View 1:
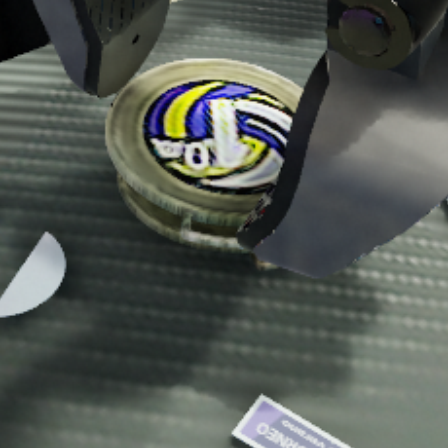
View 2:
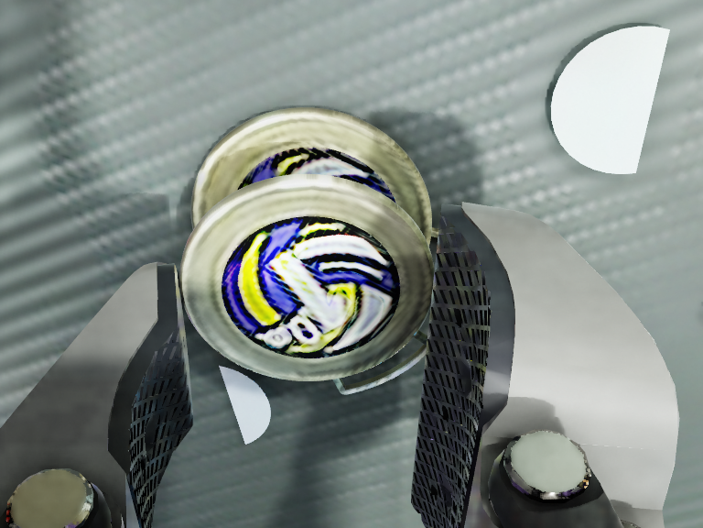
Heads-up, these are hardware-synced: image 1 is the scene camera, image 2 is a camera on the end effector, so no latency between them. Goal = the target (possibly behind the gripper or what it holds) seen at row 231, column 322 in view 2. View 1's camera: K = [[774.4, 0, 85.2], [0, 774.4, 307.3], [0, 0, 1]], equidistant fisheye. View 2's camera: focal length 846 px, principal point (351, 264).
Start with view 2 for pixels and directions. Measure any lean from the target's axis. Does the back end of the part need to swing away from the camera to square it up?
No
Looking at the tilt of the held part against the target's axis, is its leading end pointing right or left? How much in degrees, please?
6° left
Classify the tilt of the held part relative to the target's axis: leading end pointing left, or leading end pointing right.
left
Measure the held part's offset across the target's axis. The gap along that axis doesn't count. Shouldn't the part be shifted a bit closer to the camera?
Yes
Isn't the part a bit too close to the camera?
No
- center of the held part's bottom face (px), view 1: (225, 147)
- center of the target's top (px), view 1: (234, 175)
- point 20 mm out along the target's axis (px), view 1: (245, 80)
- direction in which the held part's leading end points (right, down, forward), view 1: [0.00, 0.56, 0.83]
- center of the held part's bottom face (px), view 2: (316, 291)
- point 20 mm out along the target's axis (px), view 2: (308, 300)
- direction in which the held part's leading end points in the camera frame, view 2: [-0.03, -0.59, 0.81]
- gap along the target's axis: 9.6 mm
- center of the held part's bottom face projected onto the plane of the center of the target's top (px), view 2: (322, 259)
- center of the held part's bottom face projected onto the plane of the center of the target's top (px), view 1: (220, 191)
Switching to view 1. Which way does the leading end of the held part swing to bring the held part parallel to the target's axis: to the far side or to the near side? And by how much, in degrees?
6° to the near side
